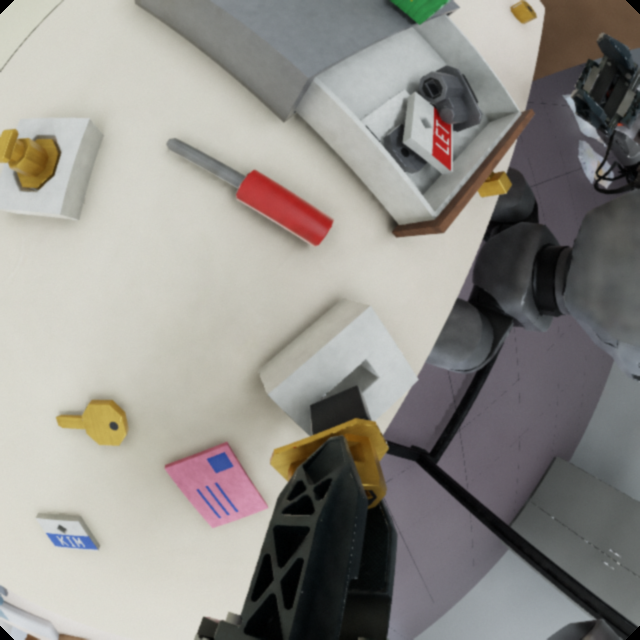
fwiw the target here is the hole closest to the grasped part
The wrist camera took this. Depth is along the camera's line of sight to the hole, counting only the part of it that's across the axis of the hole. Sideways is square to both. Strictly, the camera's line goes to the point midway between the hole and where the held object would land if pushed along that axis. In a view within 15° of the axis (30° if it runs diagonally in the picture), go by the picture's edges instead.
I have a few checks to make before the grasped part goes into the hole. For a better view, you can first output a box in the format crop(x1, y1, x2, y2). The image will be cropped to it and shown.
crop(240, 340, 400, 500)
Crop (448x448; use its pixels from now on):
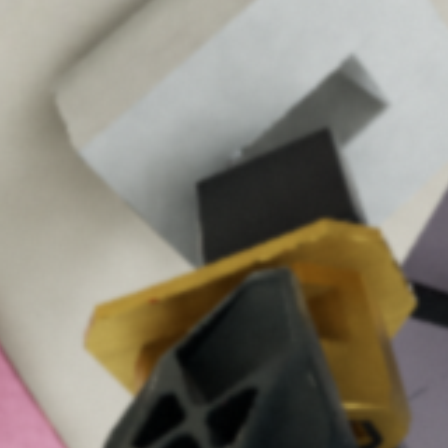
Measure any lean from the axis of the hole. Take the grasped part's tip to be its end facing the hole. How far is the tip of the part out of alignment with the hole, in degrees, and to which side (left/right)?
19 degrees, right
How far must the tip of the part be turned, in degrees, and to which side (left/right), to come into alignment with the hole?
19 degrees, left
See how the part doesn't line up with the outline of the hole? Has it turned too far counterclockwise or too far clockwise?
clockwise
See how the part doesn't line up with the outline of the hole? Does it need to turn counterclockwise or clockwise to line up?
counterclockwise
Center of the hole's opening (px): [312, 134]
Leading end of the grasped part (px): [270, 171]
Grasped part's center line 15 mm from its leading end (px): [282, 229]
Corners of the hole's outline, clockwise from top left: [228, 164], [352, 53], [390, 104], [271, 211]
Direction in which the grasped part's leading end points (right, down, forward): [-0.08, -0.42, 0.90]
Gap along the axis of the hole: 5 mm
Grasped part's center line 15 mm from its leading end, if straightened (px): [305, 209]
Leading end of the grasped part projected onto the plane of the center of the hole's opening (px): [260, 159]
